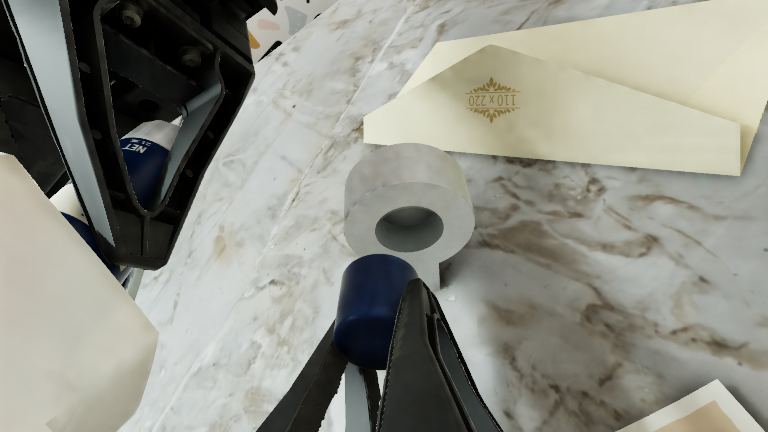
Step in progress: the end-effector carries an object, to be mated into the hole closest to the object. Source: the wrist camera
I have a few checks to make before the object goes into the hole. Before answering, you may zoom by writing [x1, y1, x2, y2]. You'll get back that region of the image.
[230, 100, 520, 390]
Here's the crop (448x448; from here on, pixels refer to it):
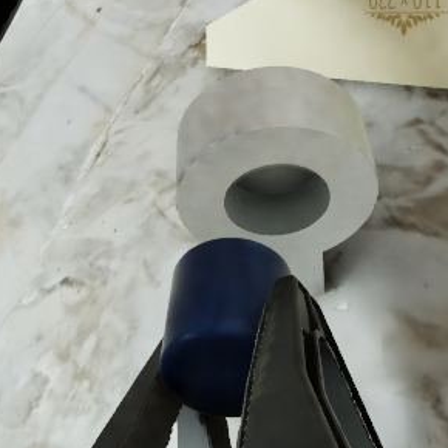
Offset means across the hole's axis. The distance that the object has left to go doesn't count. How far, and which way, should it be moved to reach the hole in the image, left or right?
12.0 mm right
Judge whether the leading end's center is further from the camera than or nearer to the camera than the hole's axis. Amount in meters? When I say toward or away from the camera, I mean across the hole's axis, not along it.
Nearer, 0.0093 m
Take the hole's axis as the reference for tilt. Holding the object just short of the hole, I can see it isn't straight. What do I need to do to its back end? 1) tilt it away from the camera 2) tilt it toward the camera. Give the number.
1
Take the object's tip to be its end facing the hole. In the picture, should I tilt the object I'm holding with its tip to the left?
Yes
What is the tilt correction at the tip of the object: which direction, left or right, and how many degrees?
Left, 3°
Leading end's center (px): [232, 282]
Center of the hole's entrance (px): [277, 201]
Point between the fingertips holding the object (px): [239, 319]
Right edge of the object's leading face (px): [292, 280]
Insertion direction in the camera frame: [-0.04, -0.72, 0.70]
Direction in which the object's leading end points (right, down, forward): [0.03, -0.57, 0.82]
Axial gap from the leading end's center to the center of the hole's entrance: 0.0309 m
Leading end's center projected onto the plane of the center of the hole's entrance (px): [227, 180]
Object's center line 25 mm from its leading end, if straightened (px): [237, 391]
